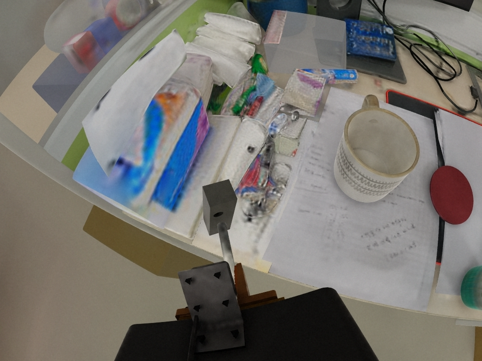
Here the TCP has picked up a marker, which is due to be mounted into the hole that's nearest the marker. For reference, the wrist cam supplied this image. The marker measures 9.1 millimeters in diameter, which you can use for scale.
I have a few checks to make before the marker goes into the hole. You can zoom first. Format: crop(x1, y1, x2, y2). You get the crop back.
crop(180, 180, 280, 280)
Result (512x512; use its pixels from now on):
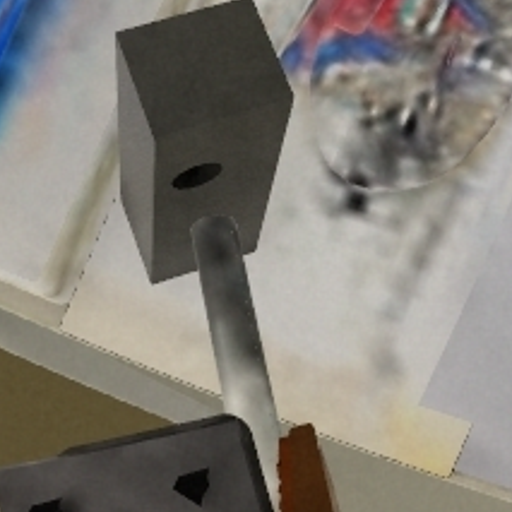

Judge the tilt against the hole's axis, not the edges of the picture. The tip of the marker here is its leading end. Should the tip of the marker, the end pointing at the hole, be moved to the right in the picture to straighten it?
No

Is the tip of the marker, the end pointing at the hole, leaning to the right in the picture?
Yes

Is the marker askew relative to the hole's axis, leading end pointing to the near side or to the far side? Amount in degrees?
Far side, 8.7 degrees

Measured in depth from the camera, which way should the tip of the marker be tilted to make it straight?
Toward the camera

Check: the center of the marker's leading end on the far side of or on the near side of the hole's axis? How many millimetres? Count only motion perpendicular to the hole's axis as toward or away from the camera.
Far side, 2.4 mm

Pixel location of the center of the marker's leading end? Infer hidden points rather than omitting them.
[213, 223]

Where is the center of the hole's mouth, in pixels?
[197, 176]

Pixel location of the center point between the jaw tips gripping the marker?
[261, 469]

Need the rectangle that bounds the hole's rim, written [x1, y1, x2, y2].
[171, 163, 222, 188]

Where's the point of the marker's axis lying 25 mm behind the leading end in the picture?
[236, 341]

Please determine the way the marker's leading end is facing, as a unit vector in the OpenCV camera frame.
[-0.21, -0.78, 0.59]

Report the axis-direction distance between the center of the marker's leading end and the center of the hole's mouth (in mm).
9.5 mm

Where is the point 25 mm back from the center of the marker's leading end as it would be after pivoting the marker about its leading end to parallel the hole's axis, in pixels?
[258, 341]

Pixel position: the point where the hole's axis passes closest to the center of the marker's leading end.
[213, 219]

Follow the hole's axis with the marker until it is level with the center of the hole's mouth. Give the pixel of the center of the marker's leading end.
[196, 181]
